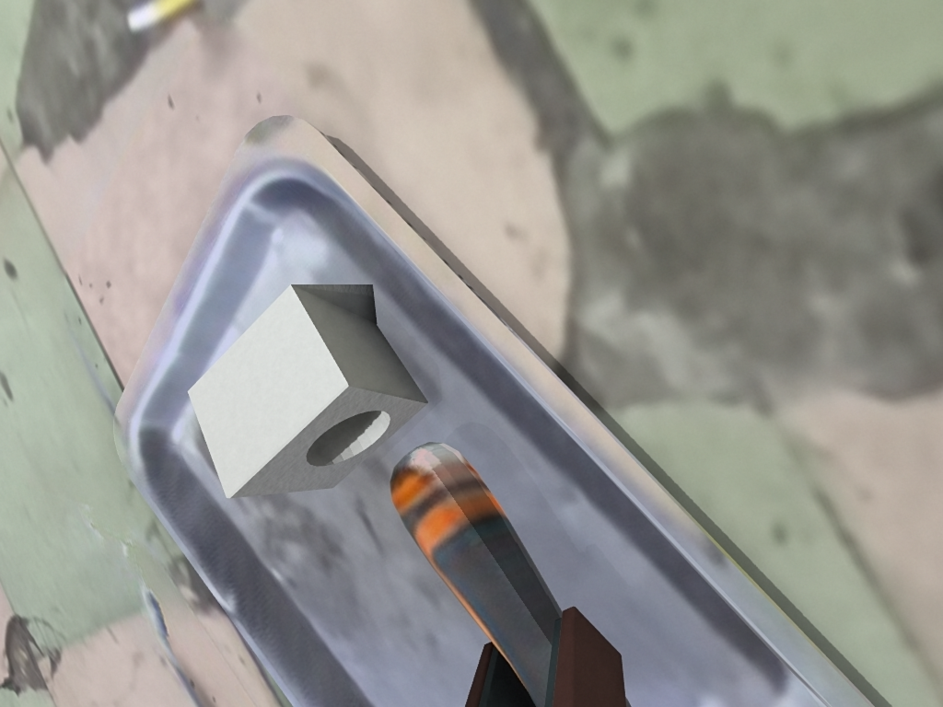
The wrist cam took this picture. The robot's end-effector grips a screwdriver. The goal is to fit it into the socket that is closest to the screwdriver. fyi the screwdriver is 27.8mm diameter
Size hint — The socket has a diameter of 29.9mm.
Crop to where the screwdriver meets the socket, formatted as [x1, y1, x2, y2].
[130, 157, 680, 707]
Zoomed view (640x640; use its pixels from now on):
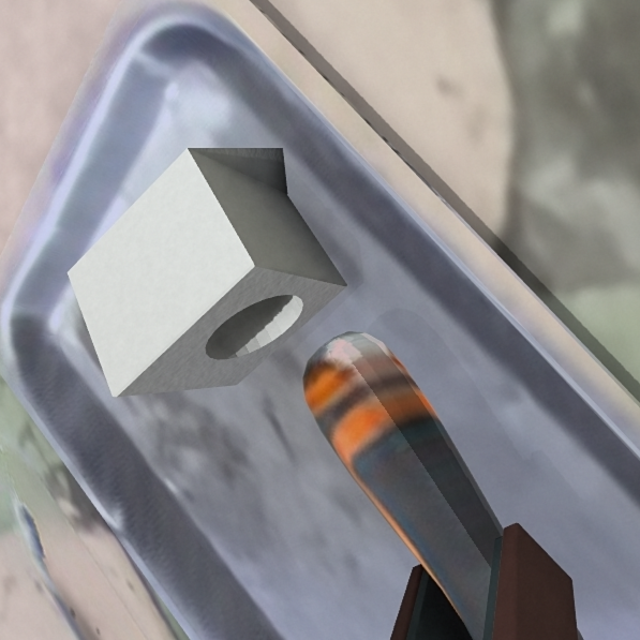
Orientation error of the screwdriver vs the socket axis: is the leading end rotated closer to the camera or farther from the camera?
closer
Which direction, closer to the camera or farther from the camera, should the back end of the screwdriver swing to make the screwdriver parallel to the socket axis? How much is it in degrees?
14 deg closer
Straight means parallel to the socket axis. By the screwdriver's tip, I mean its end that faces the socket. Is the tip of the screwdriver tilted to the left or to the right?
The tip is tilted to the left.
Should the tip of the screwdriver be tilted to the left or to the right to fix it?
The tip should be tilted to the right.
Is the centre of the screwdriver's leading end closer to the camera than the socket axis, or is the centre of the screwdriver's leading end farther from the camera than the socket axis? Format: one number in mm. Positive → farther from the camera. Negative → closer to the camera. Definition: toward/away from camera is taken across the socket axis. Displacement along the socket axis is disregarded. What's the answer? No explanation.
-3.5
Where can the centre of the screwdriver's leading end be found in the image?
[326, 343]
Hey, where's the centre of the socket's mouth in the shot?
[256, 327]
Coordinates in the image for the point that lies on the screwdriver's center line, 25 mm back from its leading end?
[378, 419]
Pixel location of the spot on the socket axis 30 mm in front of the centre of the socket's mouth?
[305, 418]
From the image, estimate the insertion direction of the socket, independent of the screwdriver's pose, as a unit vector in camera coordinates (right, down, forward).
[-0.55, -0.72, 0.42]
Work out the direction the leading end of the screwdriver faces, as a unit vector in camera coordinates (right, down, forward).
[-0.59, -0.79, 0.18]
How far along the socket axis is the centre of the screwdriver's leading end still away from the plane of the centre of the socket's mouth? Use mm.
16.4 mm
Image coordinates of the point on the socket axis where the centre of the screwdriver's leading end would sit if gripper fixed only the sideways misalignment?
[282, 375]
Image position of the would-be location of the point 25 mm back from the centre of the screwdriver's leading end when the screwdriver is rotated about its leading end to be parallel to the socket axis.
[373, 422]
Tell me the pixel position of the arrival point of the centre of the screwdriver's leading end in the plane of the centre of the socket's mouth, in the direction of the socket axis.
[298, 297]
